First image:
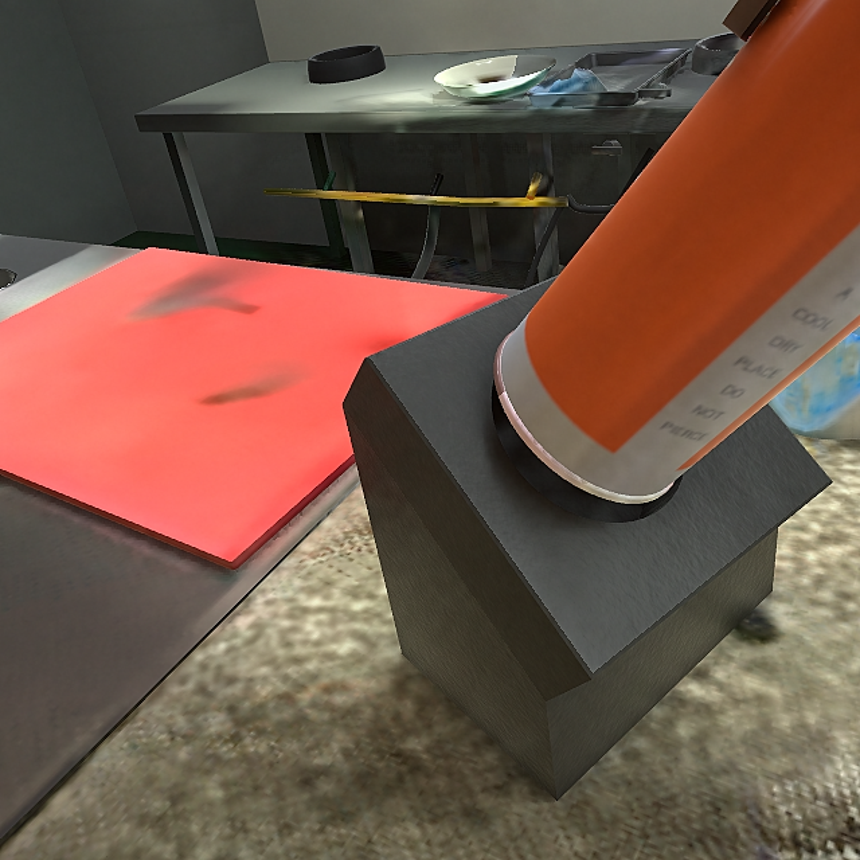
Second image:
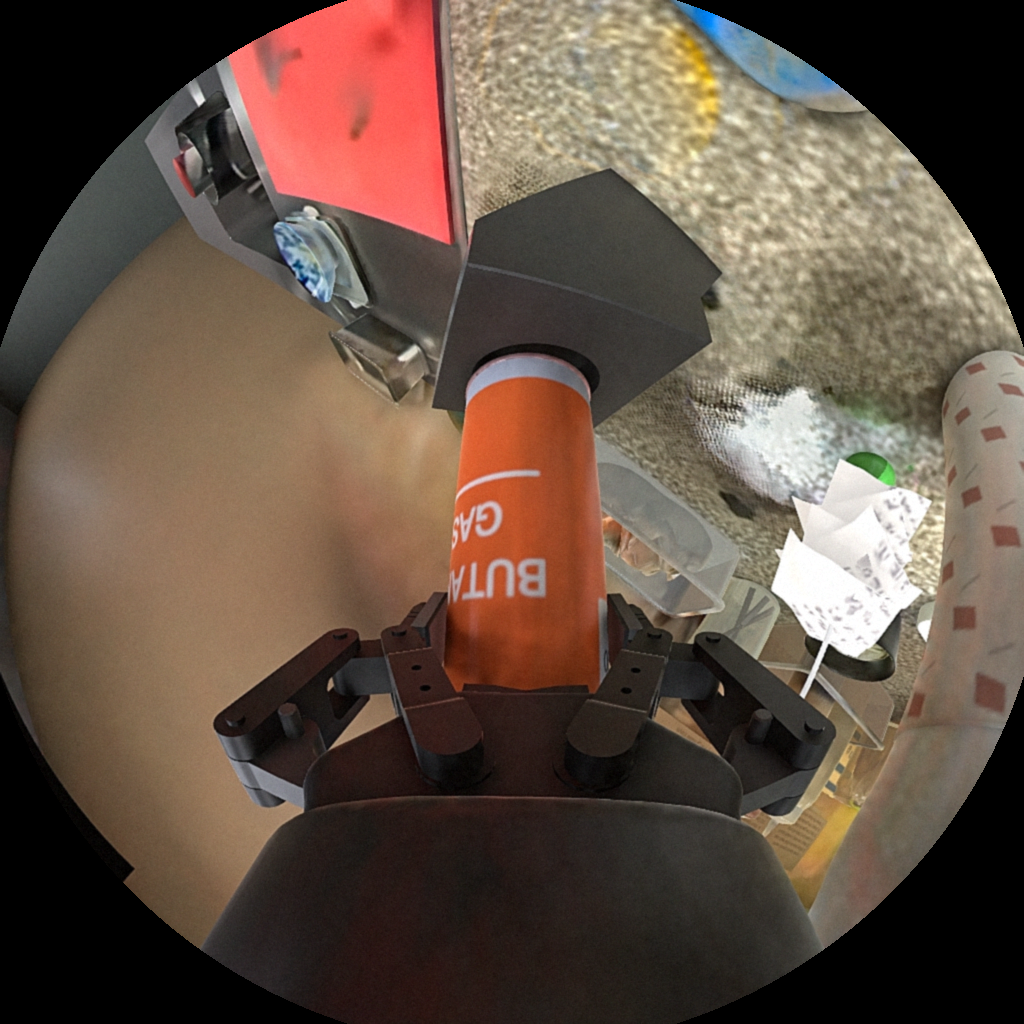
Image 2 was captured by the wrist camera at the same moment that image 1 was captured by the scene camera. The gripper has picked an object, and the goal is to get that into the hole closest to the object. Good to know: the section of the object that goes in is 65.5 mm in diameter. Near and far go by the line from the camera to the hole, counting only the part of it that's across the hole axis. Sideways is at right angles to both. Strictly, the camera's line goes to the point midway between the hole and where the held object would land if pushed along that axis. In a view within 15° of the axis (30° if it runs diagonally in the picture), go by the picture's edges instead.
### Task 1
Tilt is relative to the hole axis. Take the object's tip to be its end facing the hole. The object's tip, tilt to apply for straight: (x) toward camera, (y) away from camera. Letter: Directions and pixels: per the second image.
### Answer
x

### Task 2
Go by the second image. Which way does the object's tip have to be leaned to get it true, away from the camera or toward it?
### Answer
Toward

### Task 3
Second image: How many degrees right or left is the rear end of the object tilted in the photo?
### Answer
1.5° right.

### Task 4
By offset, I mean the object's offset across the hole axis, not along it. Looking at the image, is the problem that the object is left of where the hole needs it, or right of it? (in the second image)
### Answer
It's left of it.

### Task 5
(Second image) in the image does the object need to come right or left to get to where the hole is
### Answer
right

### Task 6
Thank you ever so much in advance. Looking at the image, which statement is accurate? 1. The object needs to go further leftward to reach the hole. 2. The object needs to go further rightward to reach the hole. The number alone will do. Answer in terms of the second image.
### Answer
2

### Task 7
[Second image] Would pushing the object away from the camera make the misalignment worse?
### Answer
Yes

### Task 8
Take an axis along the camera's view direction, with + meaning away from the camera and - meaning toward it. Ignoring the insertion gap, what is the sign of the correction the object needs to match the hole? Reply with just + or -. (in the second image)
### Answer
-

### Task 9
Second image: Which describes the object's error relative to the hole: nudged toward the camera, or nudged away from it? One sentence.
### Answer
It's nudged away from the camera.
